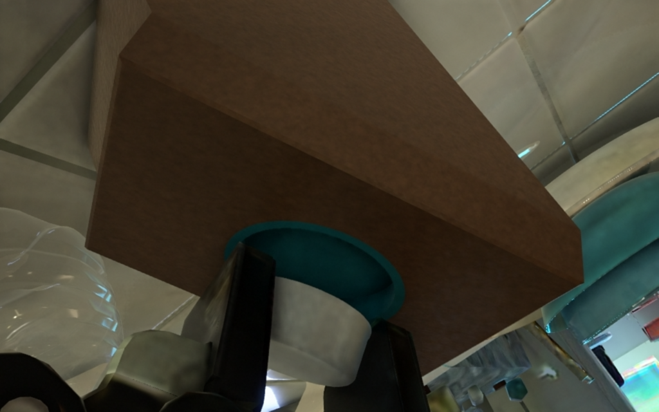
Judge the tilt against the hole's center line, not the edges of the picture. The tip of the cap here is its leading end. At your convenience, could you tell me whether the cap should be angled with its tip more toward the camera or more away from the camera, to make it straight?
Away
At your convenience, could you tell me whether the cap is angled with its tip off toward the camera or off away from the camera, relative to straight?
Toward
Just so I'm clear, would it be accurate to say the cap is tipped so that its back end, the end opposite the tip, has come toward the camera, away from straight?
No
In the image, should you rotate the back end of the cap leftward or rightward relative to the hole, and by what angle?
Rightward, 4°
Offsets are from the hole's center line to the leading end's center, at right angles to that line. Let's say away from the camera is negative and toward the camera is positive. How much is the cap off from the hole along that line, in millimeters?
-3.0 mm
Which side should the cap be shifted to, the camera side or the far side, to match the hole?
The camera side, 3.0 mm.
